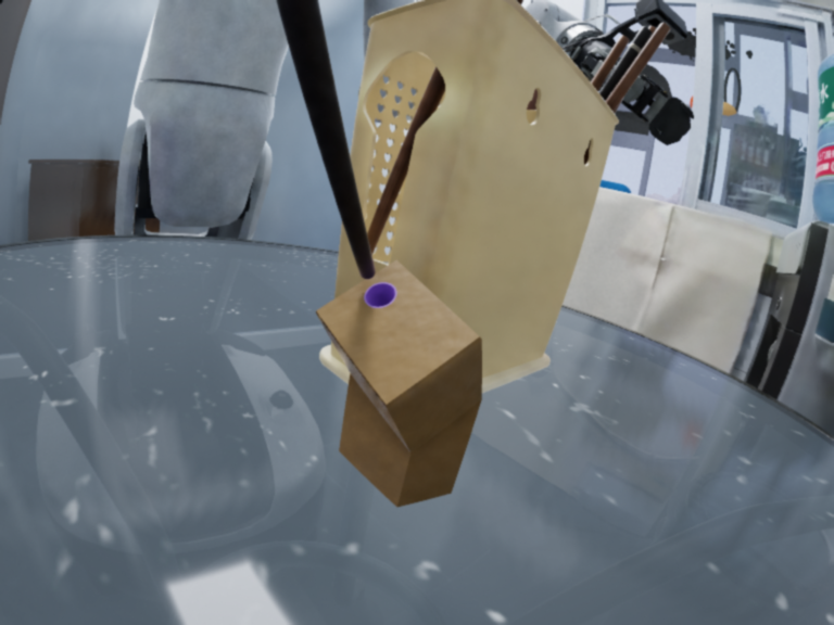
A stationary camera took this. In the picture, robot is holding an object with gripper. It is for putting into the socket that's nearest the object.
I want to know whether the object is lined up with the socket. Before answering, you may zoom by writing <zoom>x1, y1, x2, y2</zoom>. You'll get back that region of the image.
<zoom>290, 180, 470, 360</zoom>
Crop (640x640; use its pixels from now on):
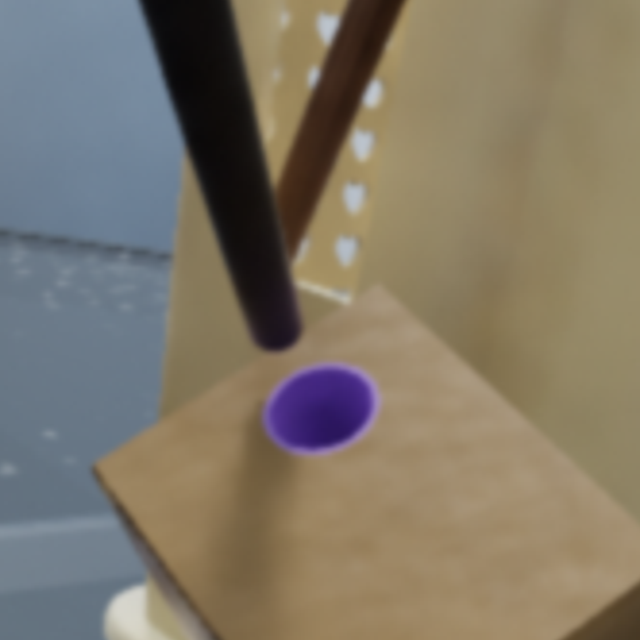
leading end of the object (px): [278, 335]
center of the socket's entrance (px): [321, 407]
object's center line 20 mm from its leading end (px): [217, 114]
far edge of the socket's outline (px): [308, 371]
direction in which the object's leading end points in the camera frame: [0.06, 0.51, 0.86]
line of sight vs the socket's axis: 42°
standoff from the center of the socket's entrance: 2.7 mm
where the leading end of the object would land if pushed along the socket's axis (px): [287, 363]

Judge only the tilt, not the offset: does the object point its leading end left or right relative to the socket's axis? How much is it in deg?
left, 2°

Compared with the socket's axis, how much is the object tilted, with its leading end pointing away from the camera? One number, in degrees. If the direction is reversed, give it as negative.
+8

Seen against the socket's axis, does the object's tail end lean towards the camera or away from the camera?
towards

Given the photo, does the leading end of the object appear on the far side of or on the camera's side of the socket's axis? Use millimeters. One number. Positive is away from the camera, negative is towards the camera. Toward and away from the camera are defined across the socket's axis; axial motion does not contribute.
+4.7

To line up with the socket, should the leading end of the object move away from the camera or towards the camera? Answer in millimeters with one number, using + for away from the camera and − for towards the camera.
-4.7
